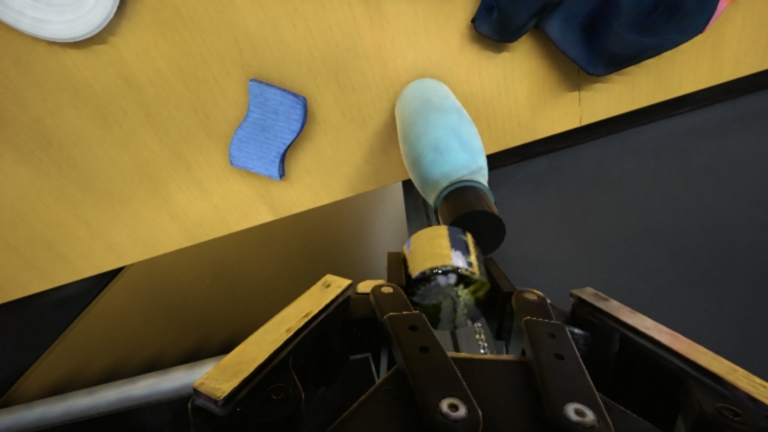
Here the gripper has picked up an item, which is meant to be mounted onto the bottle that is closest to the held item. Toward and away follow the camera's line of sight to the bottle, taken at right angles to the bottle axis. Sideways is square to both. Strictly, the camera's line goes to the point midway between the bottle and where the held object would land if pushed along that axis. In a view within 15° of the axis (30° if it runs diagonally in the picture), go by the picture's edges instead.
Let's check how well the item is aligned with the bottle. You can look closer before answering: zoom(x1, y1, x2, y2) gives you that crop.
zoom(310, 110, 590, 390)
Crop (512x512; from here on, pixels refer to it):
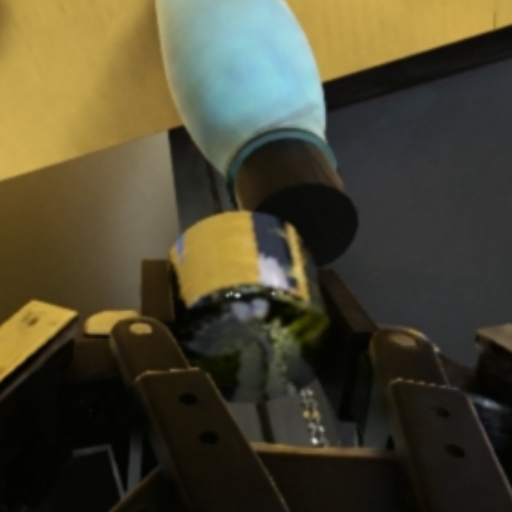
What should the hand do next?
Tilt the item's back end 4° right, pivoting on its leading end. Move the item 20 mm right and 11 mm away from the camera. Then push it straight on.
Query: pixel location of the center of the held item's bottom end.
(238, 268)
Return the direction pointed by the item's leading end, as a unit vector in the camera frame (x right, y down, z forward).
[0.05, -0.56, 0.83]
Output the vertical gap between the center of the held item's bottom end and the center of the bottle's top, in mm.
22 mm
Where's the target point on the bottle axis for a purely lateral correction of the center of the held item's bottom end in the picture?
(320, 276)
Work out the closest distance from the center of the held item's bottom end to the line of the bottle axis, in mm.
23 mm
